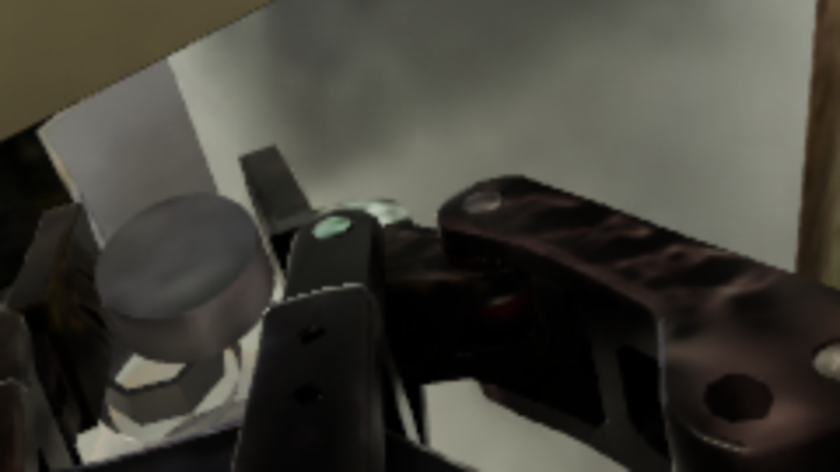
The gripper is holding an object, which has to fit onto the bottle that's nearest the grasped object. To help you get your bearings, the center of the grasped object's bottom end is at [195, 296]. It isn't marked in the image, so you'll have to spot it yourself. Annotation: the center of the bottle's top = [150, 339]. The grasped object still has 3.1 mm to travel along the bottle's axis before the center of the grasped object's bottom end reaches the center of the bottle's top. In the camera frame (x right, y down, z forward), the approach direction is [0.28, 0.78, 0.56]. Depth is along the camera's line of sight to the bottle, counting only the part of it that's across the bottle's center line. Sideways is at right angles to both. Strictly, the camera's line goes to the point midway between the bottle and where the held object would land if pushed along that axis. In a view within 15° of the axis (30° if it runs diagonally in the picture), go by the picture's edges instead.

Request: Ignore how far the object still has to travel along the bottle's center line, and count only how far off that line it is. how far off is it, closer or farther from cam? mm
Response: farther, 1.2 mm

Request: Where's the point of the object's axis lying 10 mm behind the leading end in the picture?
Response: [176, 255]

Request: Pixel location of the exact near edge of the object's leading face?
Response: [223, 352]

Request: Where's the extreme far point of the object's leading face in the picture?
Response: [170, 248]

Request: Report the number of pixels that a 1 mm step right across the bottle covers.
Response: 6.1

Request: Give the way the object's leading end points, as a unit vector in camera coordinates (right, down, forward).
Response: [0.29, 0.78, 0.56]

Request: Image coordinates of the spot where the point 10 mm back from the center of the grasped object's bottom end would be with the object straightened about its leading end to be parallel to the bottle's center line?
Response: [177, 255]

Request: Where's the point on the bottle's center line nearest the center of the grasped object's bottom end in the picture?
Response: [144, 327]

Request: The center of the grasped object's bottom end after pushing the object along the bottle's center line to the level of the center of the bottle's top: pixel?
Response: [200, 308]
